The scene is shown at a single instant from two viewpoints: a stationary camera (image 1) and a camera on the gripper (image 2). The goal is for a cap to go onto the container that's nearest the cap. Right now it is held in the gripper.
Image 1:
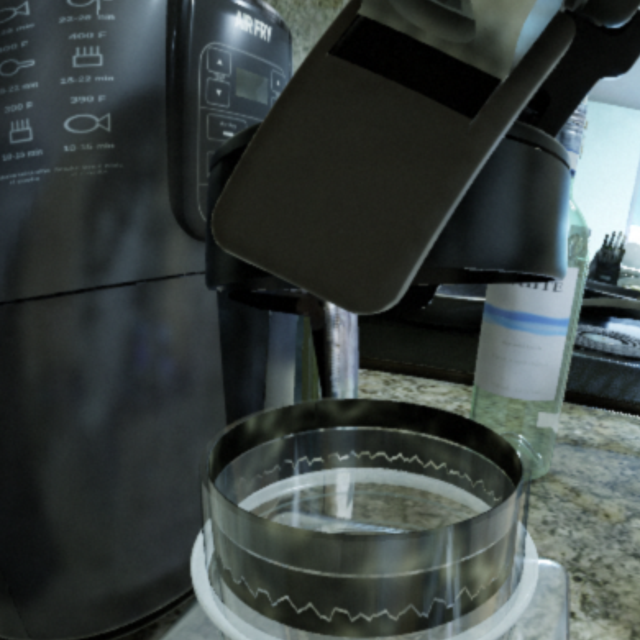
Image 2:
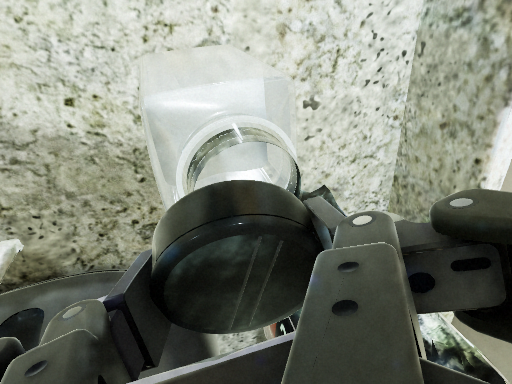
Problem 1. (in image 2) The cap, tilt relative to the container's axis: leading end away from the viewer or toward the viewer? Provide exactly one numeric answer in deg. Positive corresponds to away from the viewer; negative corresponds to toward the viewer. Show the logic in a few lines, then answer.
Leading end at [234, 241]
10 mm back along its center line: [238, 263]
If it were straight, that would be at [241, 260]
The difference has a component of 2.3 px away from the viewer
At about 2.25 px/mm, that's 2.3 / 2.25 = 1.0 mm
Its tail end leans asin(1.0 / 10) = 6° that way, so its leading end points toward the viewer
=> -6
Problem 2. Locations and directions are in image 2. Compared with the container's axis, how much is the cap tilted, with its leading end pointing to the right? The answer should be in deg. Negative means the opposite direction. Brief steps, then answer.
Leading end at [234, 241]
10 mm back along its center line: [238, 263]
If it were straight, that would be at [241, 260]
The difference has a component of 4.5 px to the left
At about 3.09 px/mm, that's 4.5 / 3.09 = 1.5 mm
Its tail end leans asin(1.5 / 10) = 9° that way, so its leading end points to the right
=> 9
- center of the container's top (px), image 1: [365, 449]
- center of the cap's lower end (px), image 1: [385, 279]
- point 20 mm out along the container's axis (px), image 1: [374, 311]
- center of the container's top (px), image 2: [249, 194]
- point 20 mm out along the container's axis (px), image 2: [264, 221]
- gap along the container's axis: 23.0 mm
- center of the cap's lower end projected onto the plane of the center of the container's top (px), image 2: [221, 207]
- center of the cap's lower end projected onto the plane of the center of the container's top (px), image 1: [375, 419]
